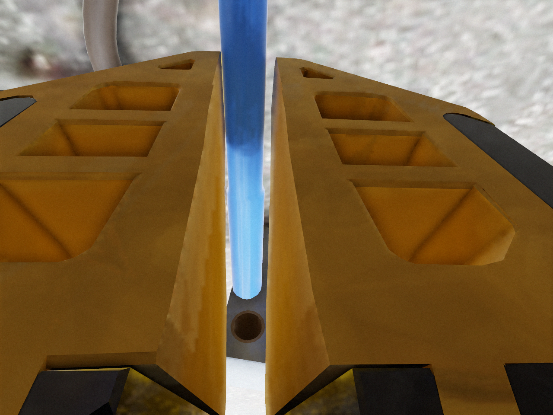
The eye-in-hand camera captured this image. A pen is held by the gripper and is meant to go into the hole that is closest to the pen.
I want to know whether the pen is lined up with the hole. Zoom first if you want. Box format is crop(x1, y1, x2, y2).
crop(170, 240, 310, 380)
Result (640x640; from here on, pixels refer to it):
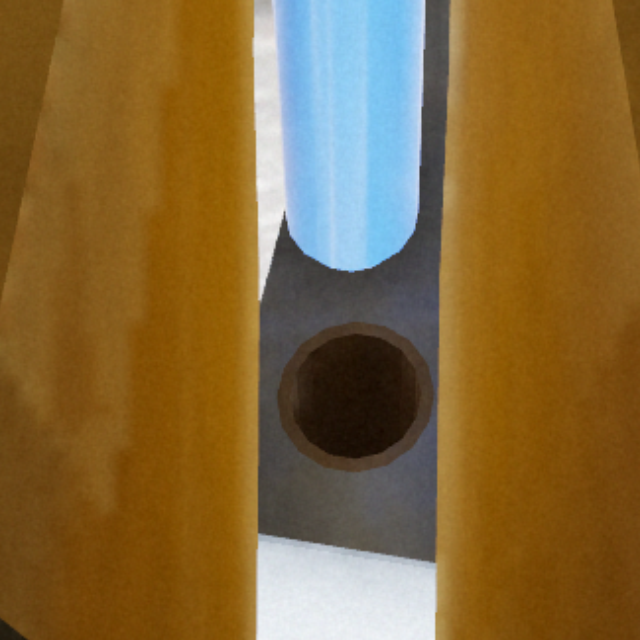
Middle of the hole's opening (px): [355, 394]
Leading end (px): [352, 227]
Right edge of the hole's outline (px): [421, 390]
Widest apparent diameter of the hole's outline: 132 px
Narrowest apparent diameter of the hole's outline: 122 px
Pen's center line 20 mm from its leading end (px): [349, 42]
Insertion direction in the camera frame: [-0.04, 0.68, 0.73]
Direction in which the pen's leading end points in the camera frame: [-0.05, 0.73, 0.68]
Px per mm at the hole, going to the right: 13.1
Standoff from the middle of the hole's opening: 17.9 mm
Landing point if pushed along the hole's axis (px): [356, 346]
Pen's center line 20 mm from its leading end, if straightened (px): [346, 59]

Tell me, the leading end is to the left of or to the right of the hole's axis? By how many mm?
Right, 0.1 mm

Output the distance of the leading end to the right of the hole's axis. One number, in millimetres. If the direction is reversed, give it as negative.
0.1

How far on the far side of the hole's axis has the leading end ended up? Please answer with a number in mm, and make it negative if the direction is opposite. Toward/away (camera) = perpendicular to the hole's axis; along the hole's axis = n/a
4.0

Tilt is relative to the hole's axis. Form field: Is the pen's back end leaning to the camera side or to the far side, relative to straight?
The back end leans 4° to the far side.

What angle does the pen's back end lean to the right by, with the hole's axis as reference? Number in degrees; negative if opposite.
1

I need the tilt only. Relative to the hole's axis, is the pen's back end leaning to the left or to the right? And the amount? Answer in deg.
Right, 1°
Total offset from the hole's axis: 4.0 mm
